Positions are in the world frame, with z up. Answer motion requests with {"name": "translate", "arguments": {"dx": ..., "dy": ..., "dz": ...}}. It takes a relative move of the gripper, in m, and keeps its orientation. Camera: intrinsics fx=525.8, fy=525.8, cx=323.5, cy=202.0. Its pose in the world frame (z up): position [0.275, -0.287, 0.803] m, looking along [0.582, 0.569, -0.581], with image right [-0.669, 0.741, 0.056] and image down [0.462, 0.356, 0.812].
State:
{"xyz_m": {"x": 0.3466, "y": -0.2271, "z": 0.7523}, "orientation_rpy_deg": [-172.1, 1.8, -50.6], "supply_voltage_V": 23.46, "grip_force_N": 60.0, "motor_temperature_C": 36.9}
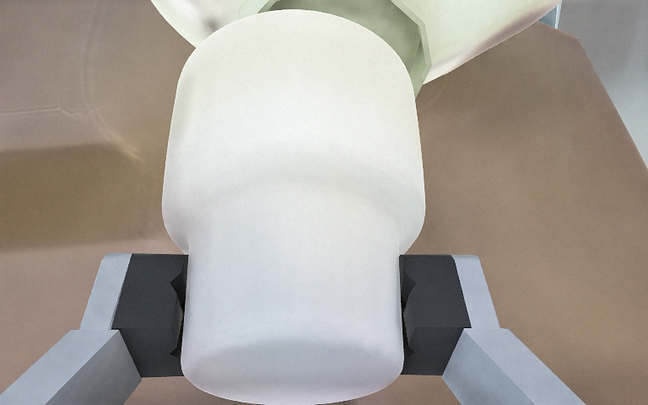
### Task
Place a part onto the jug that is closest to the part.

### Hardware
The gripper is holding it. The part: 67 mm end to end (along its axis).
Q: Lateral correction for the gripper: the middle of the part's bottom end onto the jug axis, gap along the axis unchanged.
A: {"name": "translate", "arguments": {"dx": -0.0082, "dy": 0.0053, "dz": 0.0000}}
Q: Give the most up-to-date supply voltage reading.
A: 23.46 V
